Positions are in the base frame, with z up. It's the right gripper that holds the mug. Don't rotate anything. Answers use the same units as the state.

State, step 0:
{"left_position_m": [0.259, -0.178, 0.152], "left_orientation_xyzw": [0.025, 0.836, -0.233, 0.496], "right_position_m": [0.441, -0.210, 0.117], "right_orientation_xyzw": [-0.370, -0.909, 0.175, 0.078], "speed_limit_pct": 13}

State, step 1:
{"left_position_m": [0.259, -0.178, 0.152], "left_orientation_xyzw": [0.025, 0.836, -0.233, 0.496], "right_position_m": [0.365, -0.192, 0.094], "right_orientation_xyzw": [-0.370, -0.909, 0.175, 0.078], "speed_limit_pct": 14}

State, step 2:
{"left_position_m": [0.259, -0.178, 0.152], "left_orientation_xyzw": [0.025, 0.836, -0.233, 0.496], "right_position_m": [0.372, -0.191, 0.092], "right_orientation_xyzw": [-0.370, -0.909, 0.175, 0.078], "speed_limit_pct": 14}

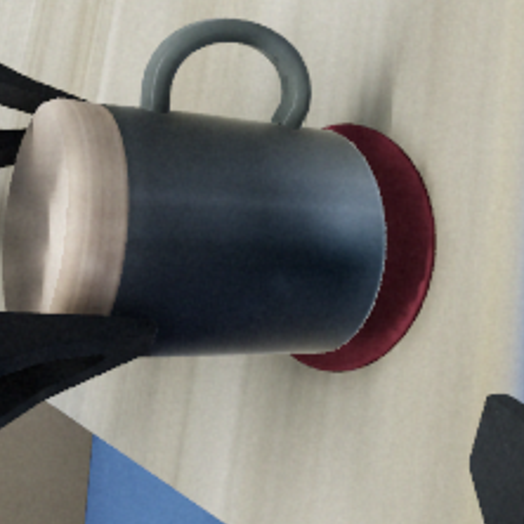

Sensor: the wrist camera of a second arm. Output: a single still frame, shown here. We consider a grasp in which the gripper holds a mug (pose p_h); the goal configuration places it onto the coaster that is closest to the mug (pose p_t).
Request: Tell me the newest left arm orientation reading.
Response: [0.025, 0.836, -0.233, 0.496]

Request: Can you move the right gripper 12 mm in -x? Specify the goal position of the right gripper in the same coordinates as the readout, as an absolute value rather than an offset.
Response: [0.360, -0.191, 0.092]

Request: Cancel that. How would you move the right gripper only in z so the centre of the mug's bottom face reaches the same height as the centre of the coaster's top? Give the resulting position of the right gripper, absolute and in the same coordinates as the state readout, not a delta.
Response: [0.372, -0.191, 0.077]

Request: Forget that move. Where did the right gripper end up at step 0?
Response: [0.441, -0.210, 0.117]
